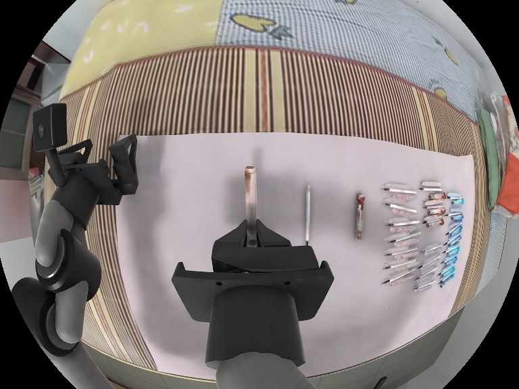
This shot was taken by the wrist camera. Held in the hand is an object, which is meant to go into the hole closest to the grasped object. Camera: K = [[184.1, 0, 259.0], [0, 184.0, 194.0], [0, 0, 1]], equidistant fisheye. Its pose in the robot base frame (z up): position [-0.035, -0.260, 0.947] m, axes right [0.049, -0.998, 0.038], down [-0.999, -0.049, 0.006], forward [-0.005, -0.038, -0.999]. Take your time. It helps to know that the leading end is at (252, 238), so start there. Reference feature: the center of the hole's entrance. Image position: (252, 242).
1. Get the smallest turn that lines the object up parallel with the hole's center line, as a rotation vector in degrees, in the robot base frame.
[0, 2, 0]
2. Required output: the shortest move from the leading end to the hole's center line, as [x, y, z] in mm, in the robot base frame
[-1.2, -0.1, 2.5]
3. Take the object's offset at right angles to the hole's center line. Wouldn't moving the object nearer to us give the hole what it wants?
Yes
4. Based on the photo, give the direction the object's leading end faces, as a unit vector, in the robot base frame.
[-0.89, -0.06, -0.46]
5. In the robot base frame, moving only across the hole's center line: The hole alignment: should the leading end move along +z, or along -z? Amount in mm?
2.5 mm +z
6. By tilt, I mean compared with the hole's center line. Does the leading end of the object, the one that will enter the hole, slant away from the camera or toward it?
away
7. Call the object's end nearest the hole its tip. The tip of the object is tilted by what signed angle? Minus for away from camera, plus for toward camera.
-2°
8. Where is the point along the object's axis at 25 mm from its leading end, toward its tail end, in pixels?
(251, 221)
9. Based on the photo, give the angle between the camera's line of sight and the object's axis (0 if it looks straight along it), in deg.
49
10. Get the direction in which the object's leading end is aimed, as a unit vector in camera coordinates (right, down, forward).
[0.00, 0.89, 0.46]
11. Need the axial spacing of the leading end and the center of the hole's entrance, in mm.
3.5
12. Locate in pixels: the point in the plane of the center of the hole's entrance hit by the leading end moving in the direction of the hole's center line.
(252, 241)
